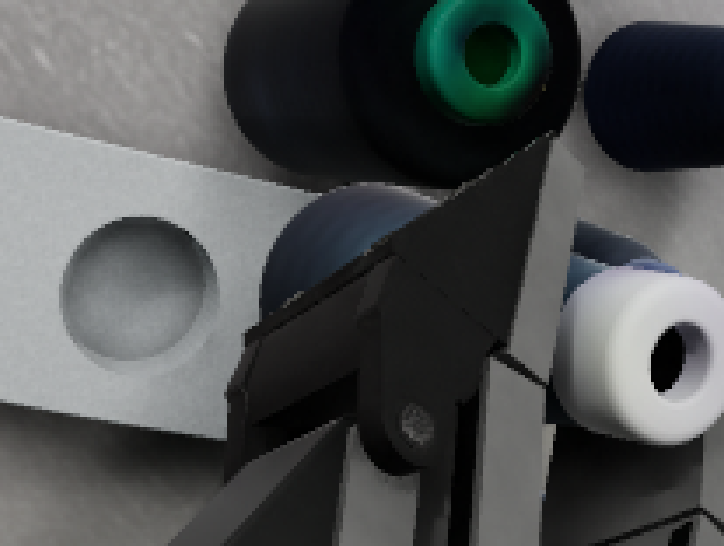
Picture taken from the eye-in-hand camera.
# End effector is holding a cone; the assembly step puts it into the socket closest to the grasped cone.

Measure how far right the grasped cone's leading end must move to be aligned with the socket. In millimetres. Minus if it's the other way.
-26.8
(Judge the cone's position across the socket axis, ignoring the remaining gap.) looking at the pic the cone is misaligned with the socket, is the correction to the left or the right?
to the left
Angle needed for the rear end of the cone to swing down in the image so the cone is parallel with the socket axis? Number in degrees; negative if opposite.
4
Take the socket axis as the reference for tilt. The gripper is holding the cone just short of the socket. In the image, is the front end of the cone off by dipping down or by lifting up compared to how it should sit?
down
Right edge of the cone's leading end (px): (465, 289)
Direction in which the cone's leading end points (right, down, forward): [-0.48, 0.04, 0.87]
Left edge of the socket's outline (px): (60, 301)
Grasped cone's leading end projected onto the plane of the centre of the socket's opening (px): (235, 236)
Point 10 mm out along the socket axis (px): (146, 303)
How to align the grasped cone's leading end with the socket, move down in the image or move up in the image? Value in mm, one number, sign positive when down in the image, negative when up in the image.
15.5
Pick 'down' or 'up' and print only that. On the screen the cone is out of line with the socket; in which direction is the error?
up
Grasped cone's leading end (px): (365, 298)
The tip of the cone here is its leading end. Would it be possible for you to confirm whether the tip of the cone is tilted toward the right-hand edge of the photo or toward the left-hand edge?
It is tilted toward the left-hand edge.
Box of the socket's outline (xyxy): [60, 216, 219, 376]
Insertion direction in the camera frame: [-0.44, -0.03, 0.90]
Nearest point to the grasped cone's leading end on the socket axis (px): (227, 392)
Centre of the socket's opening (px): (140, 297)
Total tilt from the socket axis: 5°
